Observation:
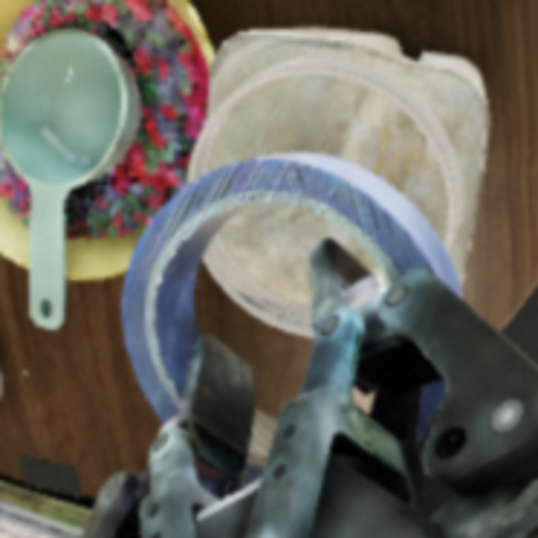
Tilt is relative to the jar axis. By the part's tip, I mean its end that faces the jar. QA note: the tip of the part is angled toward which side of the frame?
Right
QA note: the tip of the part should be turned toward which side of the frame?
Left
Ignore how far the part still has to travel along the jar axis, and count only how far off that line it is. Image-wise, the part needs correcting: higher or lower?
Higher
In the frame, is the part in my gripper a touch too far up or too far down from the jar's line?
down
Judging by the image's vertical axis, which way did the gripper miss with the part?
Down
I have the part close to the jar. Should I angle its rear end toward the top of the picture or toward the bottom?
Bottom
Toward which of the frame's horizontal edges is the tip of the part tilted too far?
Toward the bottom edge
